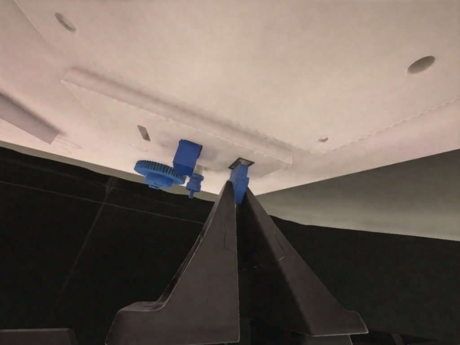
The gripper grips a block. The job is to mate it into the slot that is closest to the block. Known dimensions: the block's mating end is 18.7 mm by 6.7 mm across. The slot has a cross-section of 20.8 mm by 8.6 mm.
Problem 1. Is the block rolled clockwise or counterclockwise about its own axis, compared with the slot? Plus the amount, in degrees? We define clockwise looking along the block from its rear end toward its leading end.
0 deg

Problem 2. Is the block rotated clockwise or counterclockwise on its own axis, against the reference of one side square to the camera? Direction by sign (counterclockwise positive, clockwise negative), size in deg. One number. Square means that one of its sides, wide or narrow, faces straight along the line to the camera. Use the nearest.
-20

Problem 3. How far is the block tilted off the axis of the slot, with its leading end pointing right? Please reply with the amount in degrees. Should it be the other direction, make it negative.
0

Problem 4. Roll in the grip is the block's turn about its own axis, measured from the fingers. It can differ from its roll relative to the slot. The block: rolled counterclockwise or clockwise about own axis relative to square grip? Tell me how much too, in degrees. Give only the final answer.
0 deg

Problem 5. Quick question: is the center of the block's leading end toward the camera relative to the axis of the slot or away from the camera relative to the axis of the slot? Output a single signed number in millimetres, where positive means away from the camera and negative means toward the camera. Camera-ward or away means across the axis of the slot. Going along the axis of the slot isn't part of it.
4.2

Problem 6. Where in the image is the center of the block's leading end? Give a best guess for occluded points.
(239, 168)

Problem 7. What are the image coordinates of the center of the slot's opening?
(240, 165)

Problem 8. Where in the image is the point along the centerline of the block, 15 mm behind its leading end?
(235, 187)

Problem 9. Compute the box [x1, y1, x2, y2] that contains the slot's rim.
[229, 158, 251, 171]

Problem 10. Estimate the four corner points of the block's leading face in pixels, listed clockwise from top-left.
(231, 170), (240, 163), (248, 166), (238, 172)

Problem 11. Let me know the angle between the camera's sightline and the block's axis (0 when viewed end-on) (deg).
68 deg

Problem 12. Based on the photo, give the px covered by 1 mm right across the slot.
1.4

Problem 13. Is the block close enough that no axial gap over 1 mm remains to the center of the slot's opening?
Yes

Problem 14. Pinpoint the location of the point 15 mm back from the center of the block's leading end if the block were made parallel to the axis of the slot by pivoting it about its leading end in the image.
(235, 187)

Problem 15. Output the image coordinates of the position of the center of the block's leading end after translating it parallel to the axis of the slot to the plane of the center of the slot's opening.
(239, 167)
